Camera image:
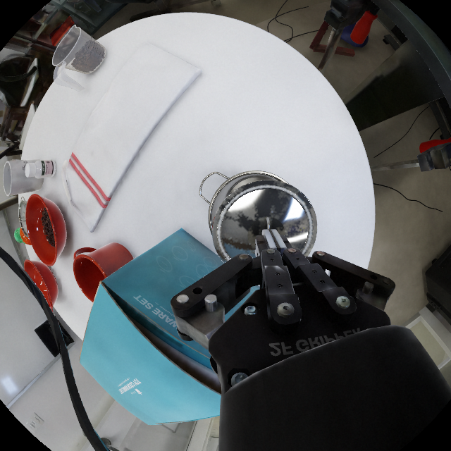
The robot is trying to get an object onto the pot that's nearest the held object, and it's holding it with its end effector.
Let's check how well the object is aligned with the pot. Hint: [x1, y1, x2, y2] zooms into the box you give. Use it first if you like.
[140, 110, 340, 310]
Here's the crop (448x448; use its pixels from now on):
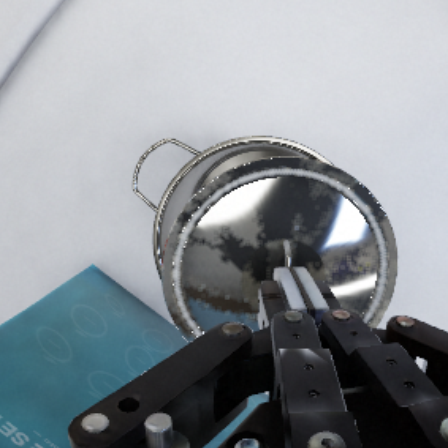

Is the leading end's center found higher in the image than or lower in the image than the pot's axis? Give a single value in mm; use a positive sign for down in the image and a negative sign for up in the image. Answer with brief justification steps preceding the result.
Leading end at (282, 275), pot at (259, 246)
Gap along the axis ≈ 13.1 mm
Pushed straight on, it lands at (281, 267)
Its miss has a component of 20.6 px down in the image
Scale that way ≈ 2.2 px/mm
Offset = 20.6 / 2.2 = 9.4 mm
So: 9.4

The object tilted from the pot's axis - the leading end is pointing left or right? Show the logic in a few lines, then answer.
Leading end at (282, 275)
10 mm back along its center line: (285, 285)
If it were straight, that would be at (283, 282)
The difference has a component of 2.8 px right
At about 2.53 px/mm, that's 2.8 / 2.53 = 1.1 mm
Its tail end leans asin(1.1 / 10) = 6° that way, so its leading end points left
So: Left

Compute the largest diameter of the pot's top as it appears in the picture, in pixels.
216

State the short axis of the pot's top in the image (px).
208

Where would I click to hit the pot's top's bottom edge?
(254, 346)

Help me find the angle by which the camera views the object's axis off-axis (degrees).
23

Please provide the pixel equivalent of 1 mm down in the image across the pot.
2.2

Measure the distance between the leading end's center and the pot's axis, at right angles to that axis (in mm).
14.0
